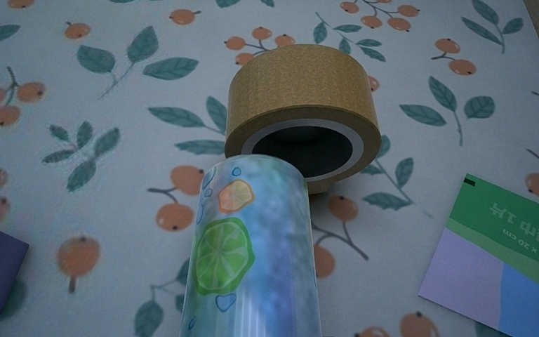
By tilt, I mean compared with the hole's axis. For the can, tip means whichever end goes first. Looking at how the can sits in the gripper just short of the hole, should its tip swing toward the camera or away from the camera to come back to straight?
Its tip should swing 8.2° toward the camera.

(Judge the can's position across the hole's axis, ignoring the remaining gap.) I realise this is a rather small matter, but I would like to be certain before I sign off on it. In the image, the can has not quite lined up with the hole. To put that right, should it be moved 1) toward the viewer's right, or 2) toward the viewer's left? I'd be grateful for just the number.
1

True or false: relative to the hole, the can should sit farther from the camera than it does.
True
